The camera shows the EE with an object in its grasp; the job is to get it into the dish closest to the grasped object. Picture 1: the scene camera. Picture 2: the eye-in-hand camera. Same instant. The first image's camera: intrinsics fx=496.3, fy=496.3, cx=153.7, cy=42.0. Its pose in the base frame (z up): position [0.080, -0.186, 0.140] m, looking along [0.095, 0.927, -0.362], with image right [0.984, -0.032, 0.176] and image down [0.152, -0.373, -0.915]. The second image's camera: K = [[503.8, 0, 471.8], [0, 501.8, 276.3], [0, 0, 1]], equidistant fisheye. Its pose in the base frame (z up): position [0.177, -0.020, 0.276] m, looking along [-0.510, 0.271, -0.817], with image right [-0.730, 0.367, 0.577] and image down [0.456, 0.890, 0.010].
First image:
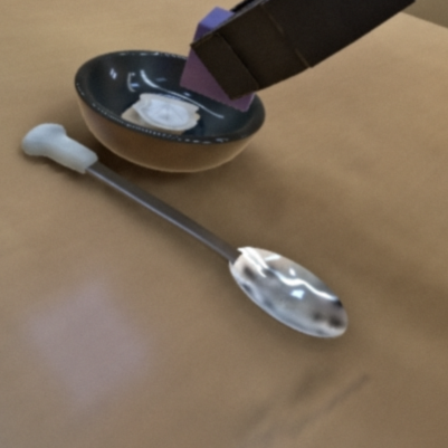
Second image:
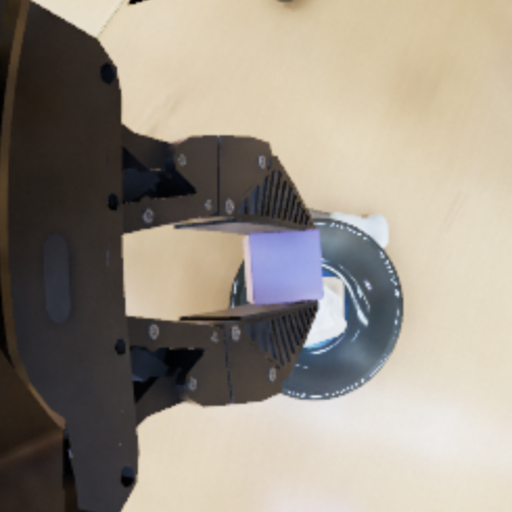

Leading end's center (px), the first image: (220, 86)
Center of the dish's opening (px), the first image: (170, 88)
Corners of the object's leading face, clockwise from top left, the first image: (197, 62), (258, 86), (246, 113), (178, 85)
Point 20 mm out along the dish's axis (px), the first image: (178, 51)
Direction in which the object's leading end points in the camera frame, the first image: [-0.24, 0.89, 0.39]
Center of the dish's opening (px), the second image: (322, 310)
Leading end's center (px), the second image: (276, 267)
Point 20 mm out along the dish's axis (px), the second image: (335, 314)
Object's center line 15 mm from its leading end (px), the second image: (281, 267)
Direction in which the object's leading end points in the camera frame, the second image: [-0.51, -0.01, 0.86]
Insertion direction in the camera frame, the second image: [-0.58, -0.01, 0.82]
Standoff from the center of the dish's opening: 20.1 mm
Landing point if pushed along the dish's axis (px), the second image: (267, 267)
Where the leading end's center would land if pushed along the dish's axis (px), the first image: (209, 126)
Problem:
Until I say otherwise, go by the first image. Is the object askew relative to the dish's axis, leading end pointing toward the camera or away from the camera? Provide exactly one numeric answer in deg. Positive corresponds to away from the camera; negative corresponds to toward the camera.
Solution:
1
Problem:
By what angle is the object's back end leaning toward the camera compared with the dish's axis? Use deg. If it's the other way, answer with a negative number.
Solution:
1
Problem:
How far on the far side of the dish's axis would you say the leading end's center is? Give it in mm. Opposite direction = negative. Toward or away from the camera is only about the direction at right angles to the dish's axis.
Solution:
-28.4
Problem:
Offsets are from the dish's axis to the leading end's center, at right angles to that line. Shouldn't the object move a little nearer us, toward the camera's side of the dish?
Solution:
No
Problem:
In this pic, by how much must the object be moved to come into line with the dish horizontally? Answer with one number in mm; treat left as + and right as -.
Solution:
+21.7 mm
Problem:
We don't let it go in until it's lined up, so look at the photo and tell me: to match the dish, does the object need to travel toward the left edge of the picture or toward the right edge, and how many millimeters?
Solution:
Toward the left edge, 21.7 mm
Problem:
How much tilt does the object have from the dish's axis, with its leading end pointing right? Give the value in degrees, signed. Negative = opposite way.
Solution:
-4
